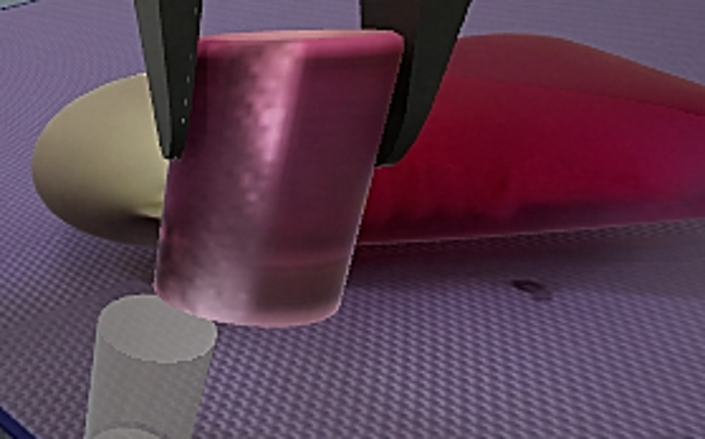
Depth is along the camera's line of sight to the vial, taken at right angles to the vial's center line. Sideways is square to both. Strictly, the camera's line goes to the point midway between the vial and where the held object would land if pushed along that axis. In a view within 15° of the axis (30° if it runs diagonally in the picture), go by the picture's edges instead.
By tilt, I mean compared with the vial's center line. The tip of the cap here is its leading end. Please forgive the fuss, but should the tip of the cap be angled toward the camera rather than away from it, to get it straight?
No
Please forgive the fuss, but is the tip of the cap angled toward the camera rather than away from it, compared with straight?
Yes
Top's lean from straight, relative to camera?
13° away from the camera.
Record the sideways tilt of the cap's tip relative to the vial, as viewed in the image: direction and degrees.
Right, 3°
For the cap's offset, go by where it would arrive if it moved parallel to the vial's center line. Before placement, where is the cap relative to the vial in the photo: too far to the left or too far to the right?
It's too far to the right.
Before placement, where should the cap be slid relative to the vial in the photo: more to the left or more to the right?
It should be slid more to the left.
